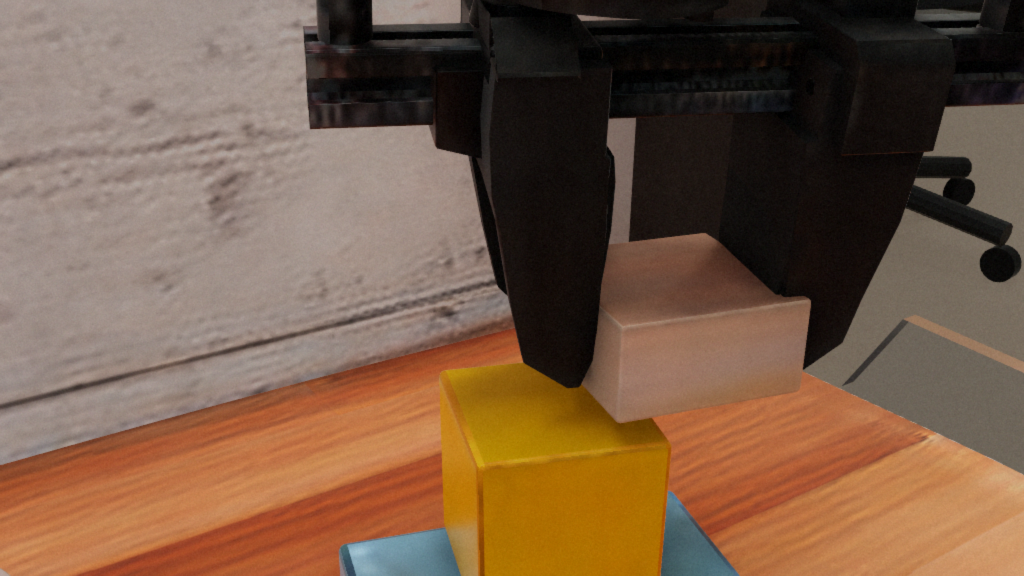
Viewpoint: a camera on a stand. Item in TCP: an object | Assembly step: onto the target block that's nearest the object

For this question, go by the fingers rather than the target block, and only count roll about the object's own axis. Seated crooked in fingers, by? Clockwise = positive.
-9°

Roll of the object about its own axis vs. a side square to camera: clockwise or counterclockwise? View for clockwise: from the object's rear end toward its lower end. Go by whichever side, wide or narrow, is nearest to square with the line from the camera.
Counterclockwise

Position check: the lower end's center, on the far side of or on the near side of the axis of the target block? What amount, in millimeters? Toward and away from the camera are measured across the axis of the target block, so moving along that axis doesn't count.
Far side, 6.2 mm

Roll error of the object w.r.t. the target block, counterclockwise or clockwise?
Counterclockwise

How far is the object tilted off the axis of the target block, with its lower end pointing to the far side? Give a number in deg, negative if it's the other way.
-1
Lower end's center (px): [662, 364]
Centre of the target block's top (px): [548, 403]
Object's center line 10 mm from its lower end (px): [666, 303]
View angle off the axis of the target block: 61°
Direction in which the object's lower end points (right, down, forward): [-0.01, 0.93, 0.38]
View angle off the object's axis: 64°

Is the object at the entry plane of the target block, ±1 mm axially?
No
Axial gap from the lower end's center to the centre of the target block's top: 4.5 mm
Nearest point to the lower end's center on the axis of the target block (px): [549, 377]
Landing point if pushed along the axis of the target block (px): [660, 390]
